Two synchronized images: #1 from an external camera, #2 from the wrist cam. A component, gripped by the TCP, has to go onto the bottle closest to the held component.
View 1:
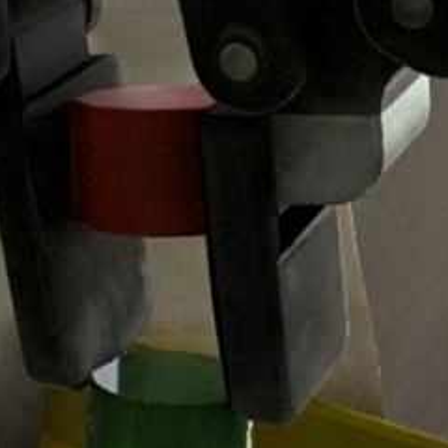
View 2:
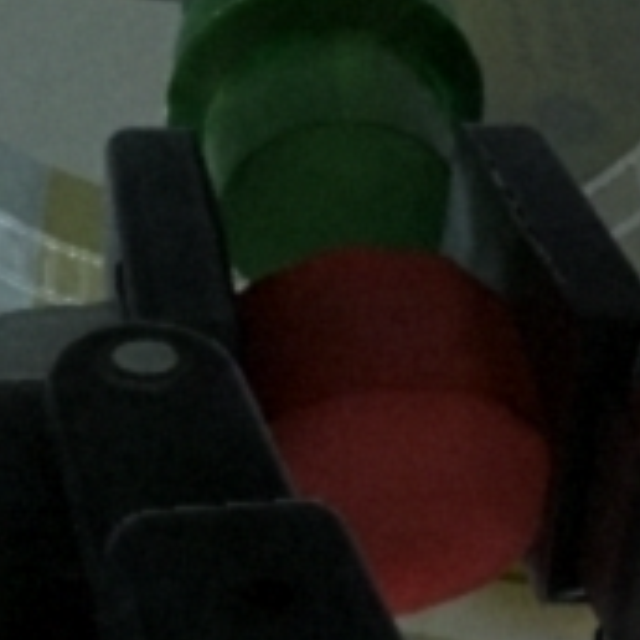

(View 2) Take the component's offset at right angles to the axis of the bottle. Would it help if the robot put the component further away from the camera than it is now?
Yes

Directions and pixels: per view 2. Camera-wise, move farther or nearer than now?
Farther

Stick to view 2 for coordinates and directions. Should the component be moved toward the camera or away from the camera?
away from the camera

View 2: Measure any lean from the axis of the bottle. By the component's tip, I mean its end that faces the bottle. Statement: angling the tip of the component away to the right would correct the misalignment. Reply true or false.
true
